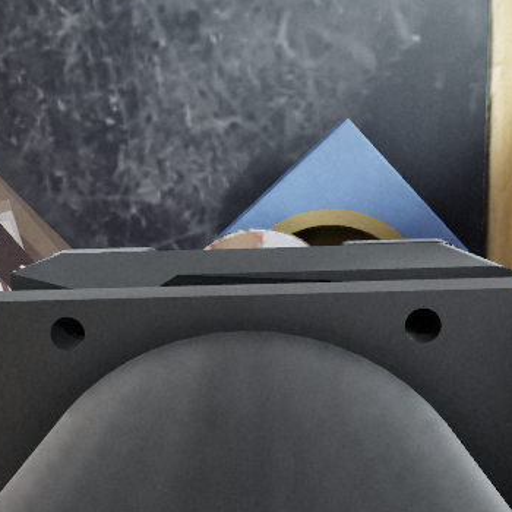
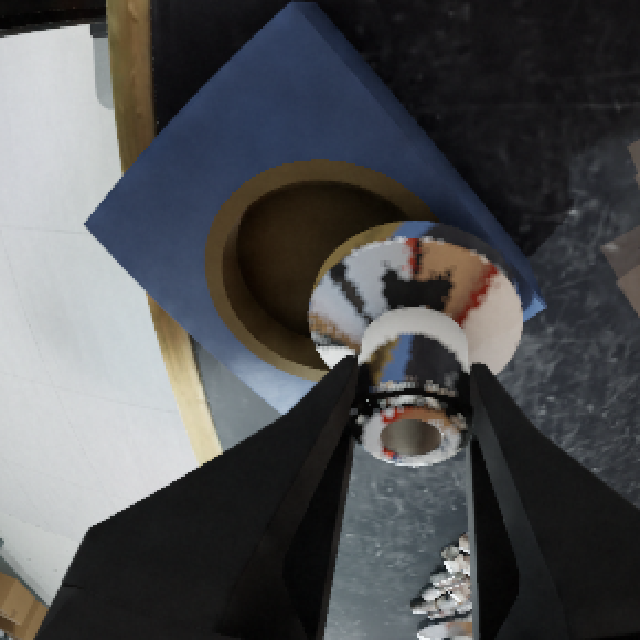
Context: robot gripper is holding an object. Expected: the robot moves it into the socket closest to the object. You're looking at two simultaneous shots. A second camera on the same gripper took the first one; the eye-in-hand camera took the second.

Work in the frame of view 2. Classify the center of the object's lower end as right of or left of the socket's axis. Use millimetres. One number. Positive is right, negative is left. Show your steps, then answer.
Leading end at (416, 312), socket at (327, 286)
Gap along the axis ≈ 5.9 mm
Pushed straight in, it lands at (415, 300)
Its miss has a component of 89.8 px right
Scale that way ≈ 3.58 px/mm
Offset = 89.8 / 3.58 = 25.1 mm
Answer: 25.1
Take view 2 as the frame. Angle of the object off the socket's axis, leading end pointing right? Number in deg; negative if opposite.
1
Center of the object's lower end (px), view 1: (258, 308)
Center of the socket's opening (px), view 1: (329, 311)
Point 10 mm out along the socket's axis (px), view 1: (331, 320)
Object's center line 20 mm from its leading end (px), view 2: (413, 363)
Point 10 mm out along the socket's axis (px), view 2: (321, 305)
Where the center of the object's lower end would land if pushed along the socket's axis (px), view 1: (259, 303)
